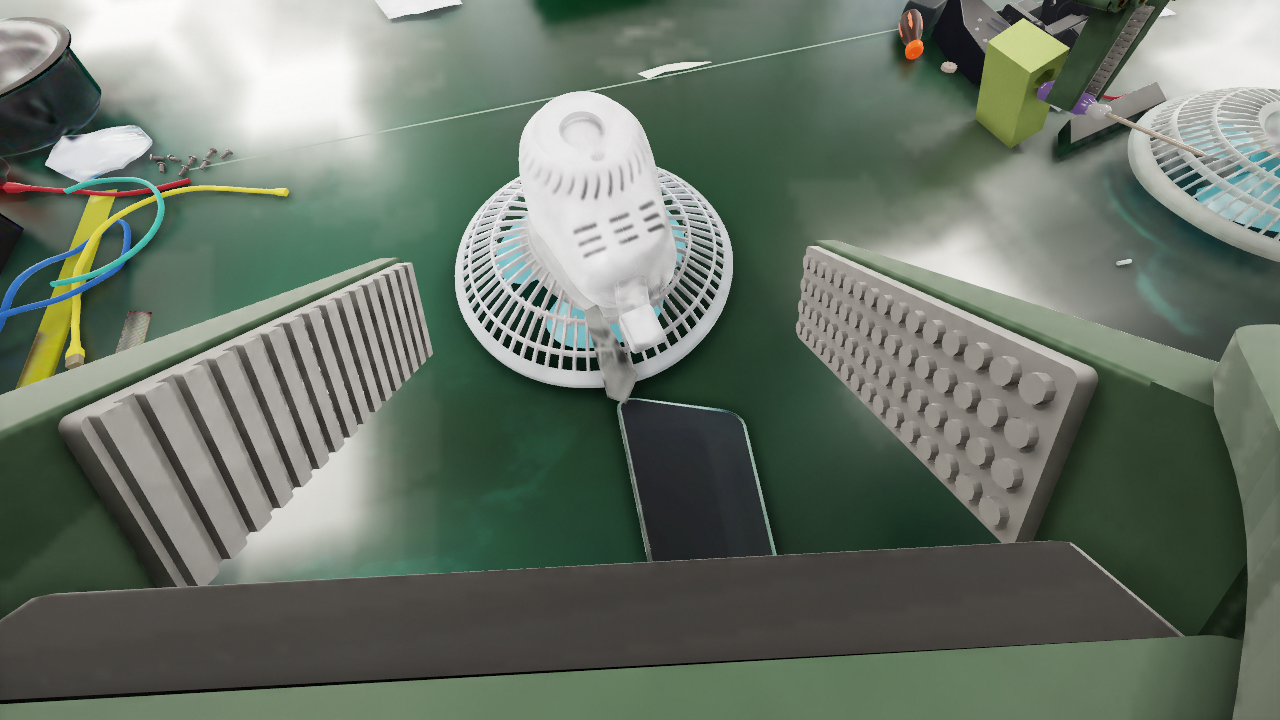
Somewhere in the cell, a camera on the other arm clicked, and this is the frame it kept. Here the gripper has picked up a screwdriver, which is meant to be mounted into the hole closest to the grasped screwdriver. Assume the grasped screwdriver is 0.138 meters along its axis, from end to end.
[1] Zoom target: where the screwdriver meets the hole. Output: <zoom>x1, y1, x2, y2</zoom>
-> <zoom>1010, 50, 1110, 150</zoom>
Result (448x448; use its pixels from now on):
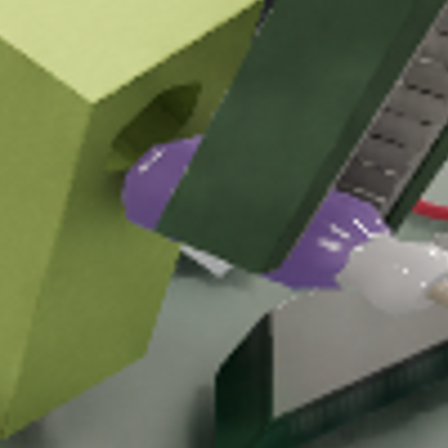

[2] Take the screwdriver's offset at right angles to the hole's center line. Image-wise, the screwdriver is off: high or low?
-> Low

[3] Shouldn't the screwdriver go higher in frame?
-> Yes

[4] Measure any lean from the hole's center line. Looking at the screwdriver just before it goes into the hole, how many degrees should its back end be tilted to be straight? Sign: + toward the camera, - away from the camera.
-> -5°

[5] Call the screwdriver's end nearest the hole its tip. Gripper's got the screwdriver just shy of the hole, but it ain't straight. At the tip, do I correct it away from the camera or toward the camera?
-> Toward

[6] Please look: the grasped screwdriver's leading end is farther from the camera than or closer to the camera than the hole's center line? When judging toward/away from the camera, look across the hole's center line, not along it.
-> Farther

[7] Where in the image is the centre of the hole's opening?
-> (152, 127)

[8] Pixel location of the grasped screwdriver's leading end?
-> (147, 171)

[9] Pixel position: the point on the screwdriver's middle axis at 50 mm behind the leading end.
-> (375, 265)

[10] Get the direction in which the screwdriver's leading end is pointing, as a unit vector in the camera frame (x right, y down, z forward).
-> [-0.30, -0.72, 0.63]

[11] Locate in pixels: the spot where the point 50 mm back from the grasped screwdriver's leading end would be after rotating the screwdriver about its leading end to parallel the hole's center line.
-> (340, 312)

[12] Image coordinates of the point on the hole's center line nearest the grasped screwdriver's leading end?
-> (163, 135)

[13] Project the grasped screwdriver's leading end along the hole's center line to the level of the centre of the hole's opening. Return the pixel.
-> (136, 163)
